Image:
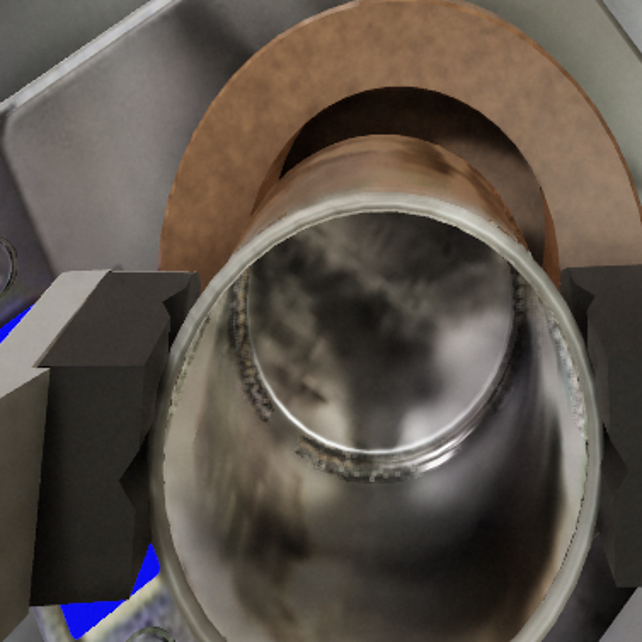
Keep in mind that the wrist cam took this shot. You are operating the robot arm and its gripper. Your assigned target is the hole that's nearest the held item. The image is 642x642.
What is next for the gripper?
Tilt the held item's tail end 7 deg to the left and 5 deg toward the viewer, pivoting on its leading end. Shift the held item 1 mm to the right and 3 mm toward the viewer. Then push it straight in.
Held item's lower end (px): (381, 292)
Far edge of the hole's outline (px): (359, 451)
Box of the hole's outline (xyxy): [244, 86, 559, 457]
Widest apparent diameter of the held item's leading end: 340 px
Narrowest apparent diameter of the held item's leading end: 299 px
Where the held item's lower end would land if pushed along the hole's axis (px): (384, 280)
